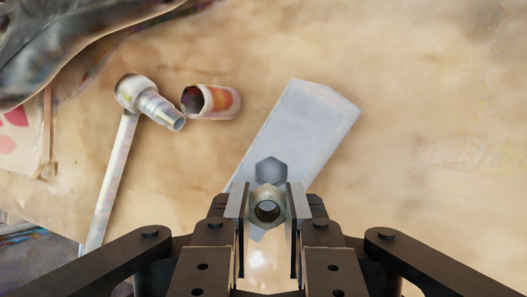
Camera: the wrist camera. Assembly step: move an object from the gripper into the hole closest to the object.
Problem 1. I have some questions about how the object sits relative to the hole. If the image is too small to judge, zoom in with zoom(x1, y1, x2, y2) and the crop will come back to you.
zoom(220, 130, 320, 230)
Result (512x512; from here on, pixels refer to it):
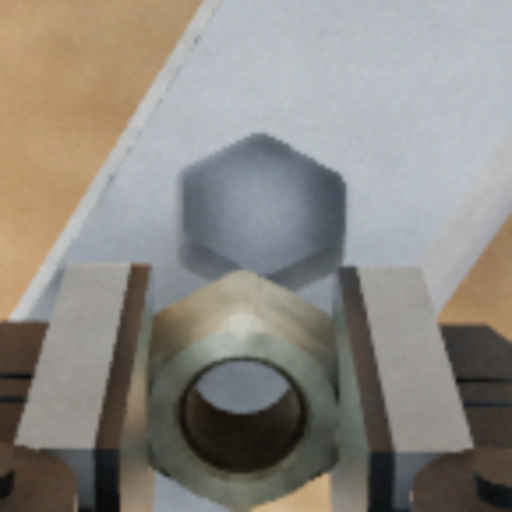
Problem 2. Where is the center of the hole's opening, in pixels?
(259, 221)
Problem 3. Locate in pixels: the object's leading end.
(242, 361)
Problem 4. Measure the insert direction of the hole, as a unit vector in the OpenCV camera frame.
[0.08, -0.35, 0.93]
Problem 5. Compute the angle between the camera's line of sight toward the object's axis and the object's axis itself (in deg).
23°
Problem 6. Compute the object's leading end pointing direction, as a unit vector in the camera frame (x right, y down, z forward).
[0.01, -0.27, 0.96]
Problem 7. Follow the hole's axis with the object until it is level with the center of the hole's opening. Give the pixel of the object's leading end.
(259, 237)
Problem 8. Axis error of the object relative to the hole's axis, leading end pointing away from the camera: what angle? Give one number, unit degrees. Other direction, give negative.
+6
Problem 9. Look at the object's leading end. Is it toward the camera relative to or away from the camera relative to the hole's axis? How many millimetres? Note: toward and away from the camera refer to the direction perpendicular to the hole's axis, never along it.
away, 1.6 mm
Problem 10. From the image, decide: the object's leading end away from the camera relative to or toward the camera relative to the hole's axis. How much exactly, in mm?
away, 1.6 mm
